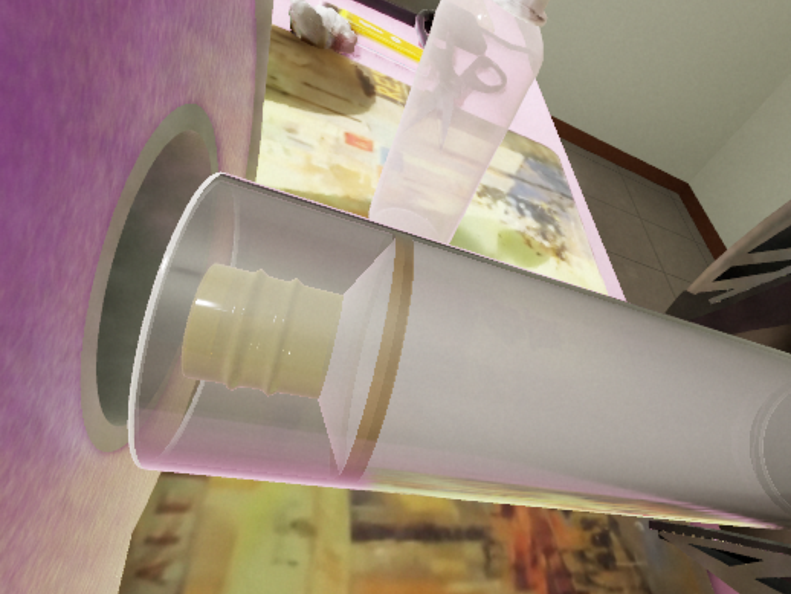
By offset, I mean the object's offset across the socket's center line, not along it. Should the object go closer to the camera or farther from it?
Farther
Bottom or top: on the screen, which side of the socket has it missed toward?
bottom
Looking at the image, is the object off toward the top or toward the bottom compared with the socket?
It's off toward the bottom of the image.
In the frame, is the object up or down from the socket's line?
It's down from the line in the frame.
